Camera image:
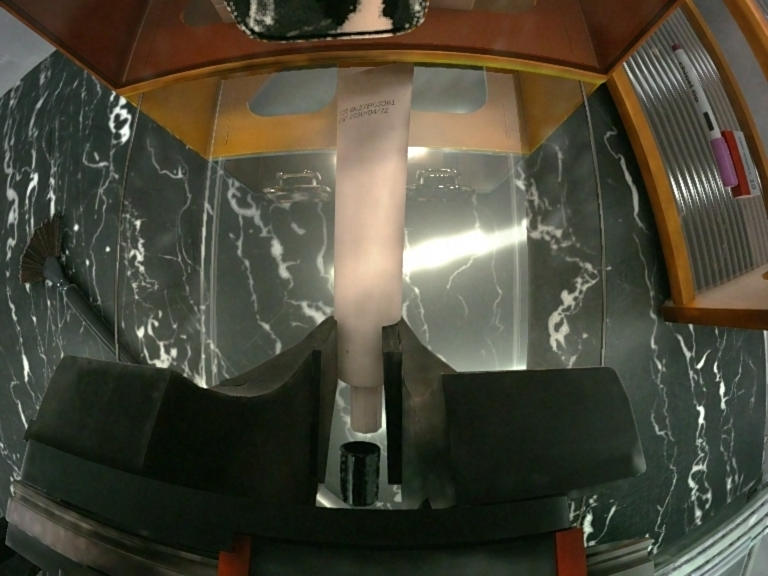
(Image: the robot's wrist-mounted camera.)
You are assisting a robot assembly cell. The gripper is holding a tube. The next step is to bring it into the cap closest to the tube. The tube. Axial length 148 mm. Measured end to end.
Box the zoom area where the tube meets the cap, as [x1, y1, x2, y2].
[300, 350, 440, 490]
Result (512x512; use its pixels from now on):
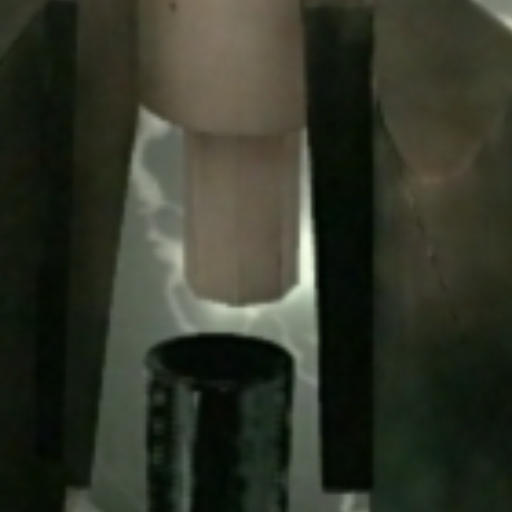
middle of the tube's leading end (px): (241, 281)
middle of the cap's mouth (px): (220, 357)
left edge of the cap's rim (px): (156, 355)
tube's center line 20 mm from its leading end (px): (242, 121)
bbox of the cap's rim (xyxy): [157, 335, 283, 381]
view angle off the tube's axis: 62 degrees
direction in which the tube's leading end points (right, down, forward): [-0.02, 0.99, 0.11]
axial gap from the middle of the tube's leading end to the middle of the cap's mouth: 9 mm
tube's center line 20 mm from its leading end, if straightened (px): (245, 113)
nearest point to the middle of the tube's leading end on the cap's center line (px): (221, 286)
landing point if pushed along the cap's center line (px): (239, 351)
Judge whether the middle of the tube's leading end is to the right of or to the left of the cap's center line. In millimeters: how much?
right, 2 mm
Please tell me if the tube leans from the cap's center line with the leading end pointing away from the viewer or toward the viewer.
away
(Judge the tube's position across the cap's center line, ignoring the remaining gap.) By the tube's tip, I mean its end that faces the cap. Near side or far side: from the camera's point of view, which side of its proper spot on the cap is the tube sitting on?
Far side
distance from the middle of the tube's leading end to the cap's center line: 3 mm
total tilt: 9 degrees
